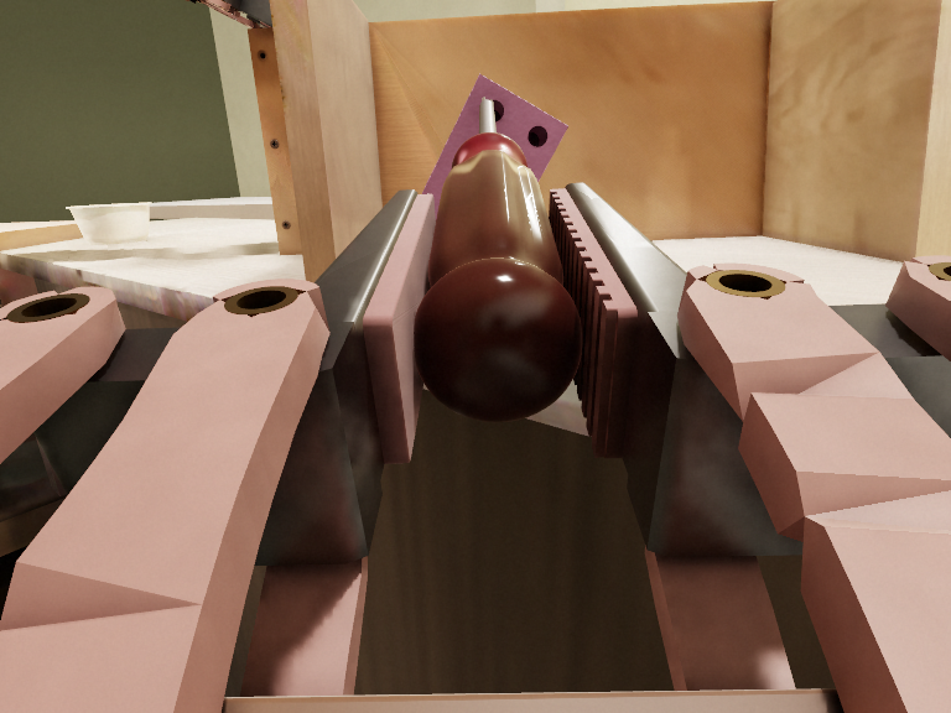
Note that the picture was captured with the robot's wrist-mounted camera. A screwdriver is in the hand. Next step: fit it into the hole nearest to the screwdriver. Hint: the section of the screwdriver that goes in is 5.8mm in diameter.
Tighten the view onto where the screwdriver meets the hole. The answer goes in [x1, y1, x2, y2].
[400, 40, 530, 170]
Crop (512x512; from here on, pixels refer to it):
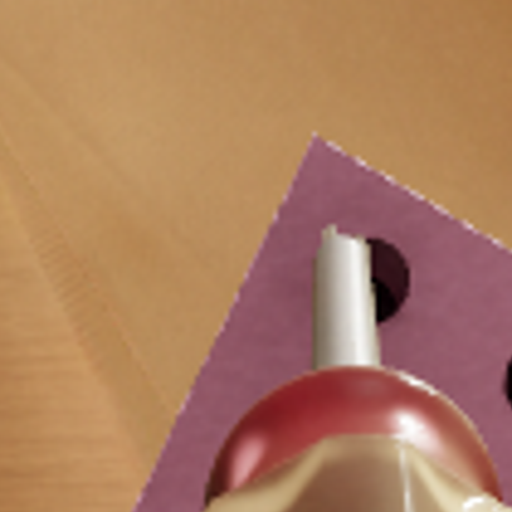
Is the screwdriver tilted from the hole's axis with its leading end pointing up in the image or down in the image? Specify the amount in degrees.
16° up
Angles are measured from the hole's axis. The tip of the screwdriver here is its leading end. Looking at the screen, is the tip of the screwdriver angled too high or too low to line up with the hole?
Too high
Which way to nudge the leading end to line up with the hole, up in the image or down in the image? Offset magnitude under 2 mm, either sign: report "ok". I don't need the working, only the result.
ok
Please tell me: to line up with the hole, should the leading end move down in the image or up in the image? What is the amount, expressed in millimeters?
1.5 mm down
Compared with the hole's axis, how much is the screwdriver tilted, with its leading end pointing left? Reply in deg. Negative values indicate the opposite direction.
0
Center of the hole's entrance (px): x=370, y=281
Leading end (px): x=340, y=250
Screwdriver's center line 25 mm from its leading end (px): x=342, y=295
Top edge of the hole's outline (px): x=371, y=237
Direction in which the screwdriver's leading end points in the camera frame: [0.01, -0.56, 0.83]
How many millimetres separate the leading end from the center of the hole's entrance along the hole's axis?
Hard to tell when looking along the axis: roughly 5 to 33 mm. A look from the side would settle it.
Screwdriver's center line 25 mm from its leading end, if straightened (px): x=343, y=216
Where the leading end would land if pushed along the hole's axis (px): x=339, y=266
